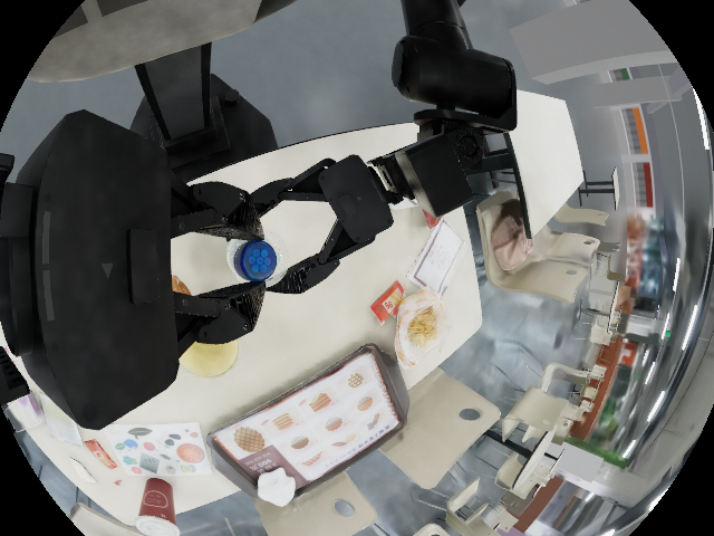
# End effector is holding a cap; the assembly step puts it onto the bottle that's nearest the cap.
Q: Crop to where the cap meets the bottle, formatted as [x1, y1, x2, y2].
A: [230, 210, 350, 330]
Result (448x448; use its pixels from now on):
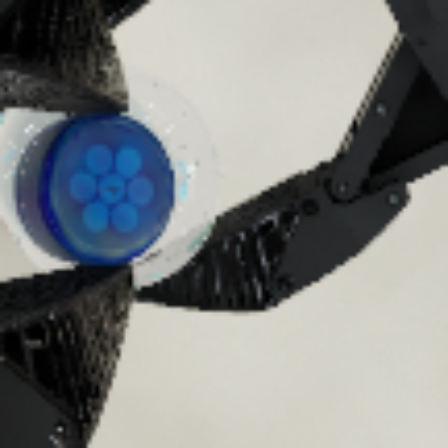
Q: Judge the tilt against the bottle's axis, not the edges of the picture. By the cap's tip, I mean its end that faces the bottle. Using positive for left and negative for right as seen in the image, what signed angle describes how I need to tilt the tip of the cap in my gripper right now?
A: -16°
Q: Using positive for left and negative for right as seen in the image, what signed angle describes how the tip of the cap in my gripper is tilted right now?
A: 16°
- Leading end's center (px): [81, 189]
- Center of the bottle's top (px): [132, 186]
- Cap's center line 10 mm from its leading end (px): [99, 189]
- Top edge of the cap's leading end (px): [78, 115]
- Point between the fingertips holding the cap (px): [113, 188]
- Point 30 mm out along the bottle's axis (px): [155, 195]
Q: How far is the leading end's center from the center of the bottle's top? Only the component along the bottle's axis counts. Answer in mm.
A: Unclear when looking along the axis: roughly 0 to 22 mm. A side view would help.
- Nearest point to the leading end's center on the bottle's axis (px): [141, 190]
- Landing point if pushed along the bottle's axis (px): [75, 186]
